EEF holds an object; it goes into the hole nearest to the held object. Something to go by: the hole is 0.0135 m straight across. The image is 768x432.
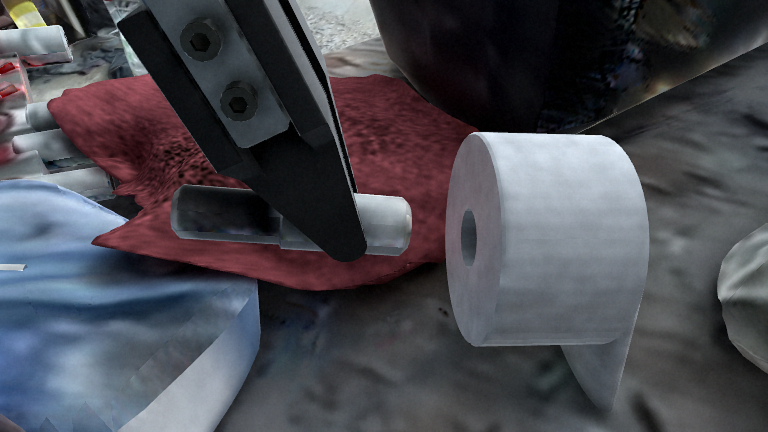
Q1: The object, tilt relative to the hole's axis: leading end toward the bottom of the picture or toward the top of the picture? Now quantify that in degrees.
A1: 4 degrees down
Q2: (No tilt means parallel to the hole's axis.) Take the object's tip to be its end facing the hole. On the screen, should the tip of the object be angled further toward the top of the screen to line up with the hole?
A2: Yes
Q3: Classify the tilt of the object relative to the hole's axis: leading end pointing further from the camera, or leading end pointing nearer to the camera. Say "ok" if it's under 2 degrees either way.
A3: further
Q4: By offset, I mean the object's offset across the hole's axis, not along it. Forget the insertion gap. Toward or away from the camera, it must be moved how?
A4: Away from the camera
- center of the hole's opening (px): (468, 238)
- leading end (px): (406, 227)
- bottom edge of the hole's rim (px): (468, 268)
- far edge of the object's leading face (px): (401, 227)
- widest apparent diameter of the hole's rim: 61 px
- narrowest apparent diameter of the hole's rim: 16 px
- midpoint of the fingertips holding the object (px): (355, 244)
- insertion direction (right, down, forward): [0.99, 0.01, 0.11]
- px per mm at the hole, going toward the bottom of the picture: 4.4
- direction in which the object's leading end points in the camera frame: [0.98, 0.07, 0.16]
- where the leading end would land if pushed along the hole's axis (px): (471, 227)
